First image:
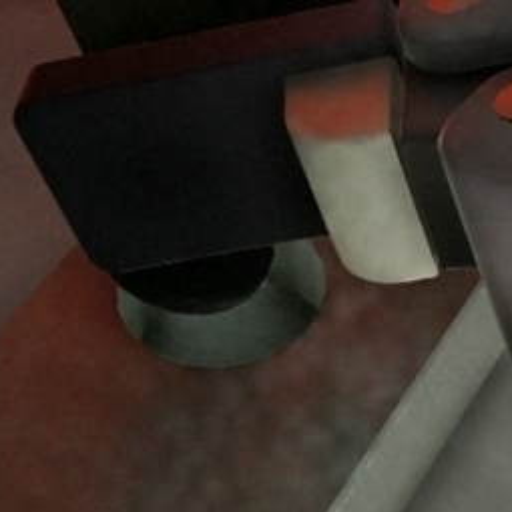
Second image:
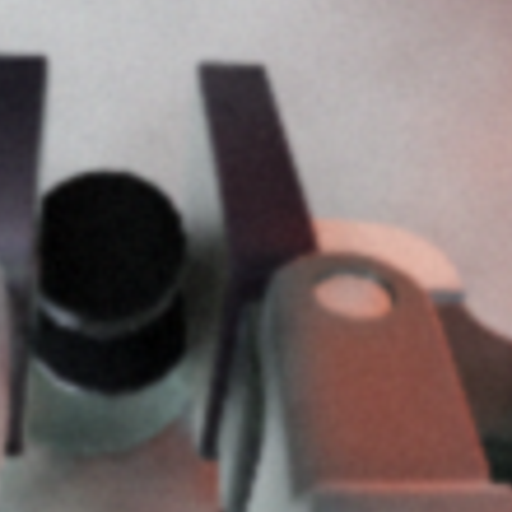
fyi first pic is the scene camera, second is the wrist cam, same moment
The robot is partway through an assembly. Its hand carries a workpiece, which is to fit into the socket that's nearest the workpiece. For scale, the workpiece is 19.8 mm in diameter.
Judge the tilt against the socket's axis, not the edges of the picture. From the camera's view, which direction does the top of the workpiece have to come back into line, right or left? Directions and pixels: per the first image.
Left
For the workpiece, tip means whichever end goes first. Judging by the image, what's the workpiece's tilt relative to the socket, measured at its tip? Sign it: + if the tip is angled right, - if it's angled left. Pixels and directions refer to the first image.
-19°
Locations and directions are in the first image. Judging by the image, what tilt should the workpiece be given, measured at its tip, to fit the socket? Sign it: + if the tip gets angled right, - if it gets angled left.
19°
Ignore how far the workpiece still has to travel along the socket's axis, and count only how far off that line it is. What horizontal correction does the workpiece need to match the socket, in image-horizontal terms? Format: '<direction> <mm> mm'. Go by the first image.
right 3.6 mm
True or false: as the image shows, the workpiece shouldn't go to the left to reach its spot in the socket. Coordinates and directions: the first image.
True
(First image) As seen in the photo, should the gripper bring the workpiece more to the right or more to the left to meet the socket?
It should bring it more to the right.
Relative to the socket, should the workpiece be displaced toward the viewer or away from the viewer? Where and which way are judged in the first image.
Toward the viewer
